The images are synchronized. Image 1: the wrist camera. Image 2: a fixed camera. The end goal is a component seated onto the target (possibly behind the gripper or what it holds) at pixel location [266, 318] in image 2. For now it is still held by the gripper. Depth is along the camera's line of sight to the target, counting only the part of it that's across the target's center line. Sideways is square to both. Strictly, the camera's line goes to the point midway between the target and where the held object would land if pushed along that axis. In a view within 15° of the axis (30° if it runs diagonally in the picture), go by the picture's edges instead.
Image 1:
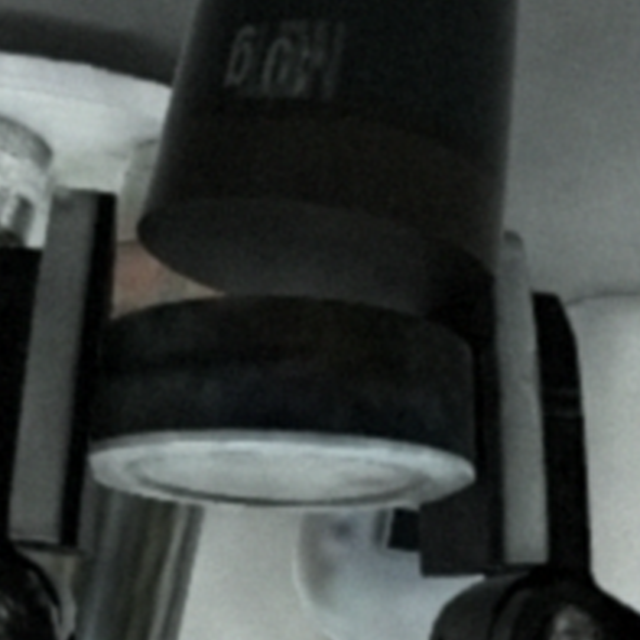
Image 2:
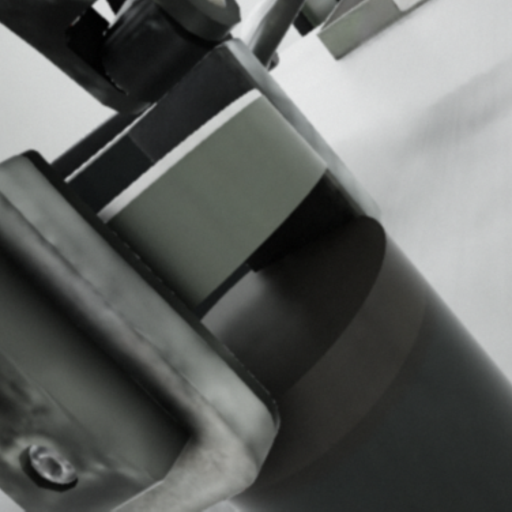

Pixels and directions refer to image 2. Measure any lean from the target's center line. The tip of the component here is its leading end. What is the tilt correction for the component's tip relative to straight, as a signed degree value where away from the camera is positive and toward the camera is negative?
+10°
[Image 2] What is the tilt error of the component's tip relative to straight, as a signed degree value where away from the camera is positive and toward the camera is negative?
-10°
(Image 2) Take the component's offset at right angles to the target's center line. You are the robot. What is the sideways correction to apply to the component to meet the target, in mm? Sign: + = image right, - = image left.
+1 mm
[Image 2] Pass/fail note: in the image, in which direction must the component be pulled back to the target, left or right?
Right
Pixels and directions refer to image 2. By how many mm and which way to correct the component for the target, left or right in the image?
1 mm right
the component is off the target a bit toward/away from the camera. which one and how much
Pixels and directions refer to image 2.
toward, 1 mm
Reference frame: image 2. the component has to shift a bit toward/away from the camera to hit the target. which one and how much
away, 1 mm
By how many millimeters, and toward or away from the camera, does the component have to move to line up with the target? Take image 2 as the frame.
1 mm away from the camera.
